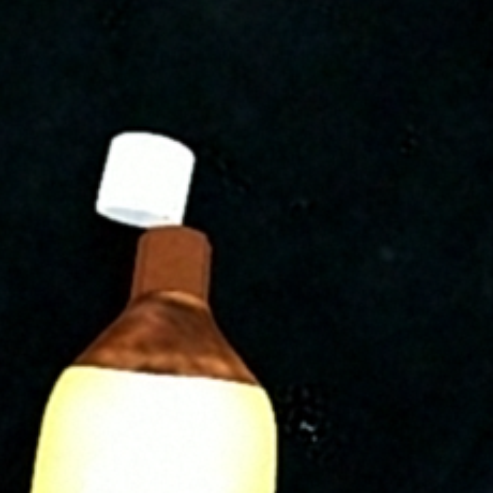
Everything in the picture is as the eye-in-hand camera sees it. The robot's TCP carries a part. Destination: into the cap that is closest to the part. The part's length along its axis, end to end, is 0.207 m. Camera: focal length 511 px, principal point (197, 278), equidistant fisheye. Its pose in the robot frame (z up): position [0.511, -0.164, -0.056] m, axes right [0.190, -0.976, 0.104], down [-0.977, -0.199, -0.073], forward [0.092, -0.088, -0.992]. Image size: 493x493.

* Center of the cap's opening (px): (137, 217)
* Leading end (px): (175, 242)
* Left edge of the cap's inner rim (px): (101, 210)
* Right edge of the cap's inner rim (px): (174, 225)
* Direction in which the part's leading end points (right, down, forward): [0.07, -0.90, 0.43]
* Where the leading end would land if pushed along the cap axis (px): (179, 222)
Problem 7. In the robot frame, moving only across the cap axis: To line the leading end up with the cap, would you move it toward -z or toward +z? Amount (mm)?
Can't tell exactly from this view: probably between 18.0 mm -z and 3.0 mm -z. A closer look or another angle would help.
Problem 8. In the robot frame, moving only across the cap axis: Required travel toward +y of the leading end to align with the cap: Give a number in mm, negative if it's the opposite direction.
13.8
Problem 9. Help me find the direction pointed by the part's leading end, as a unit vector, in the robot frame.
[0.93, 0.07, -0.36]
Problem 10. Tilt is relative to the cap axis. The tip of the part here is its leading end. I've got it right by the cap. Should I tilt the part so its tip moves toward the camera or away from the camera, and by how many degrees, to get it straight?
Tip toward the camera, 20.1°
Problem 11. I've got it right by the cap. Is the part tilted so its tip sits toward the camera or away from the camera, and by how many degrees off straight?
Tip away from the camera, 20.1°
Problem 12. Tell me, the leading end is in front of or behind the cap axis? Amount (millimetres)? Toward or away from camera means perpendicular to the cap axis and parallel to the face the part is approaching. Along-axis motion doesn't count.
Unclear from this view: probably between 16.0 mm in front and 1.0 mm in front. A closer look or another angle would help.
